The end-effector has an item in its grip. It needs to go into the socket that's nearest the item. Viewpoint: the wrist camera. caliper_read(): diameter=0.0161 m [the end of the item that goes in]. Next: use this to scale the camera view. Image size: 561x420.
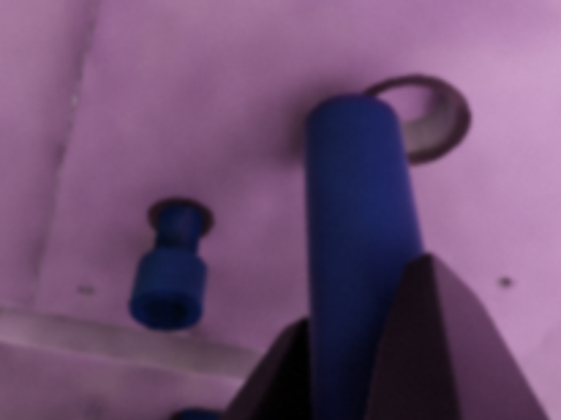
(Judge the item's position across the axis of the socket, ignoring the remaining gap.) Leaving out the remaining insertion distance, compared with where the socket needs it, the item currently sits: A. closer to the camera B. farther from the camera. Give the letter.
A
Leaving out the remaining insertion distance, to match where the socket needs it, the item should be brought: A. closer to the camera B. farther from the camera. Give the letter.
B
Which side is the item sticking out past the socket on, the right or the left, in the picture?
left
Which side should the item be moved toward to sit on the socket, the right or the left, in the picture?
right
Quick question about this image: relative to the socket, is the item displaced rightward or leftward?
It's displaced leftward.
